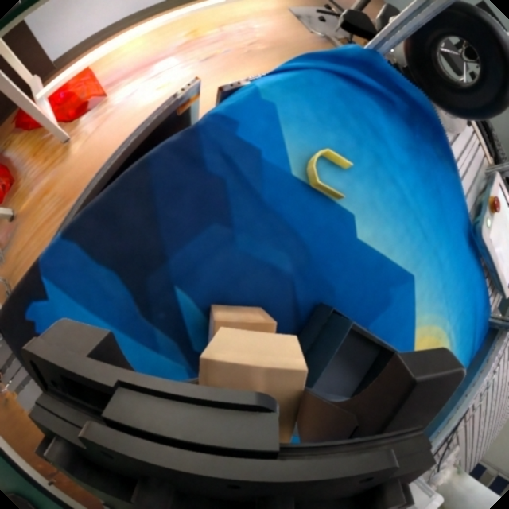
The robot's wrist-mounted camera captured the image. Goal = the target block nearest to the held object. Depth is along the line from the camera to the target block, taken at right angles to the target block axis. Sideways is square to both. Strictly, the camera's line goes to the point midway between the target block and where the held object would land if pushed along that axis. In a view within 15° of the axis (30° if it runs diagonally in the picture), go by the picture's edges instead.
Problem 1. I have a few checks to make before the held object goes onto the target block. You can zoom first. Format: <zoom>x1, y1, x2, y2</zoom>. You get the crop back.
<zoom>190, 270, 350, 430</zoom>
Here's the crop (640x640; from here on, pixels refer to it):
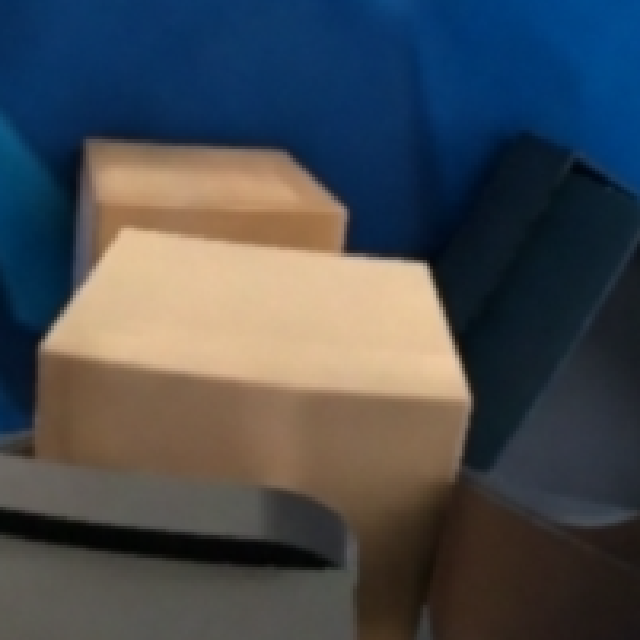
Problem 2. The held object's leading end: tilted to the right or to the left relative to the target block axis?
Right
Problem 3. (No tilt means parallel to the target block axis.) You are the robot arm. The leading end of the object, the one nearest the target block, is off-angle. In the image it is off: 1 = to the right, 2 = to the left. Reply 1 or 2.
1
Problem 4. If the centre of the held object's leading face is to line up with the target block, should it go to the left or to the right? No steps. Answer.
Left
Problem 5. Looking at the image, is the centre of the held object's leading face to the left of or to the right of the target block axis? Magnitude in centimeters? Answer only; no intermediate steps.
Right, 0.24 cm
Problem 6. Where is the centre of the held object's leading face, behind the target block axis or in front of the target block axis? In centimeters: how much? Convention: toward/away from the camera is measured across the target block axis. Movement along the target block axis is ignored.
In front, 0.27 cm
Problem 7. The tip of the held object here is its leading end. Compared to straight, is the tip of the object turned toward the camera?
No
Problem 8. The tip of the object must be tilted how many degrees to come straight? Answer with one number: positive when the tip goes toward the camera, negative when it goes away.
+8.5°
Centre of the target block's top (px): (214, 320)
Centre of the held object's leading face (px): (257, 383)
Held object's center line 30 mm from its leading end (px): (246, 456)
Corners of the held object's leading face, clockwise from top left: (122, 226), (427, 262), (381, 516), (103, 482)
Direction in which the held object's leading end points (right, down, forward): [0.06, 0.01, 1.00]
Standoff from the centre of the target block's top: 4.02 cm
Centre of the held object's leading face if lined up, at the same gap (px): (251, 398)
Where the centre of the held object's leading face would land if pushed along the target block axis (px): (219, 306)
